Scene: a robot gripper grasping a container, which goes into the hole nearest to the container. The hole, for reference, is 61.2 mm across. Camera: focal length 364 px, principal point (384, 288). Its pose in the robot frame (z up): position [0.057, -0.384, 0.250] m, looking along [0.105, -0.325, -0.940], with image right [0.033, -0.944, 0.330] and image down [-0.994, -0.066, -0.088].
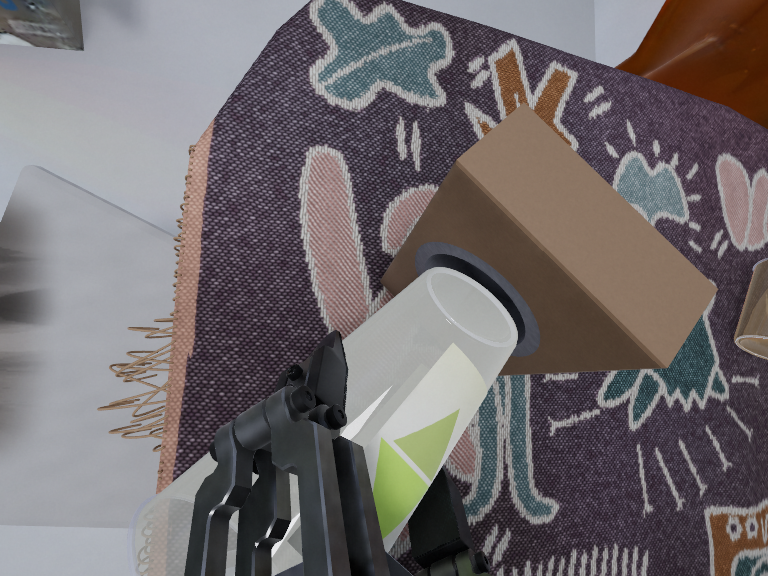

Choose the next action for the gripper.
Swing the container's tail end 3 deg left, pivoting on its leading end. Move the container 3.0 mm away from the camera. Then slide it straight in.
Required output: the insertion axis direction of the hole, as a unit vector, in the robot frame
[0.70, -0.71, 0.00]
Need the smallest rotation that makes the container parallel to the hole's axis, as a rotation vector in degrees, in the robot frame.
[0, 0, -3]
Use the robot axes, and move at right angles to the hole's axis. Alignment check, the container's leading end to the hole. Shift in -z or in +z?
-z
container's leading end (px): (468, 304)
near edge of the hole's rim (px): (492, 278)
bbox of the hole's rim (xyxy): [424, 254, 525, 346]
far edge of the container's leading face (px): (454, 319)
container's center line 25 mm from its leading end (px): (437, 341)
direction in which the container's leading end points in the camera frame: [0.66, -0.69, 0.31]
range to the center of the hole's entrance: 18.9 cm
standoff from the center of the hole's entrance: 3.3 mm
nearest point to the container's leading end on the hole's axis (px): (466, 306)
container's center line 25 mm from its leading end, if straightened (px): (435, 339)
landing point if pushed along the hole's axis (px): (472, 300)
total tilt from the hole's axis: 3 deg
